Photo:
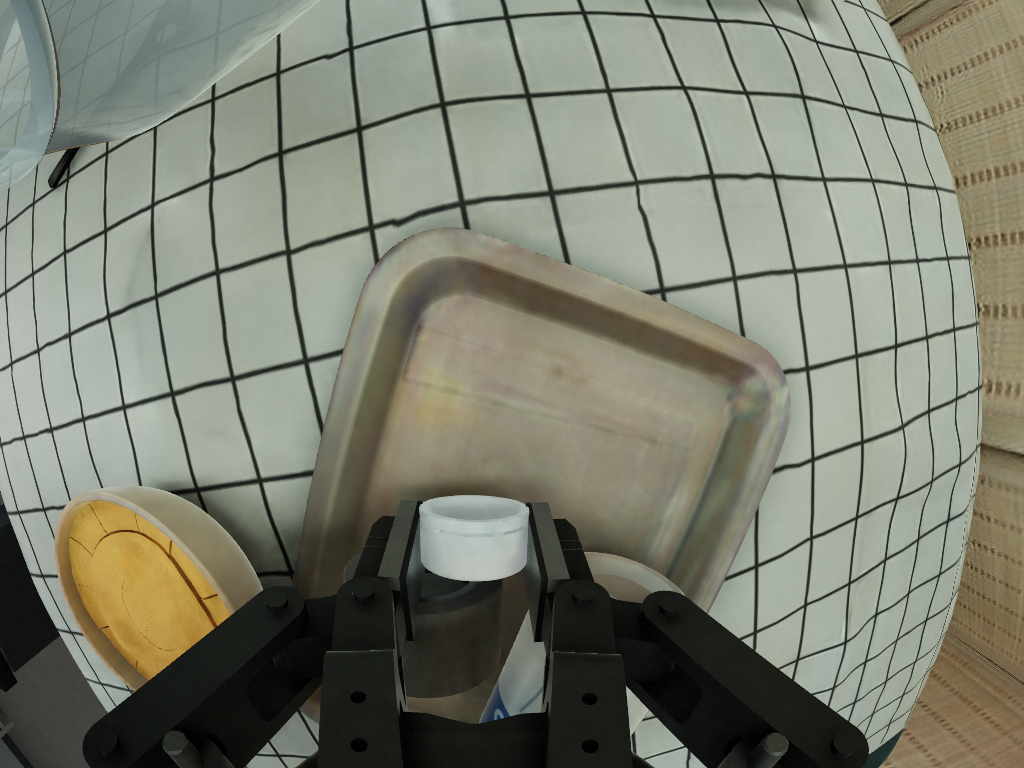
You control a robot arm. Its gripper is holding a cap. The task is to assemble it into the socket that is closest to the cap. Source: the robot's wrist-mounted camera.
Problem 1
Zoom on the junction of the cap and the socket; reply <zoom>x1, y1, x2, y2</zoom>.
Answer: <zoom>280, 400, 590, 710</zoom>
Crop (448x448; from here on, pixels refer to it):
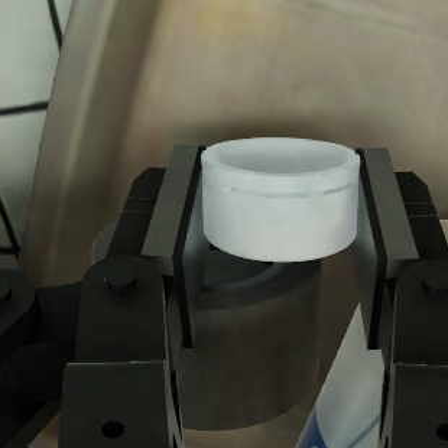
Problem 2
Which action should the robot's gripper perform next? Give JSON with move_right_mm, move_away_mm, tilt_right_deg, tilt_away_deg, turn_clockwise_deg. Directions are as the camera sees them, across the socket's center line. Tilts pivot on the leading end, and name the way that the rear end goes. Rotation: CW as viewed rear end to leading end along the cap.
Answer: {"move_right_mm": -15.1, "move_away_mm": 8.3, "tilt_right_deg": 0, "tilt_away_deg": -7, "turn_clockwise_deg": 0}
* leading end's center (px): (280,234)
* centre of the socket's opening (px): (206,246)
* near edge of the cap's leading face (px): (285,264)
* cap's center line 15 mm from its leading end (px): (280,162)
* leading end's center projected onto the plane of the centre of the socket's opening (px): (279,265)
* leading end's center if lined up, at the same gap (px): (205,215)
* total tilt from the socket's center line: 7°
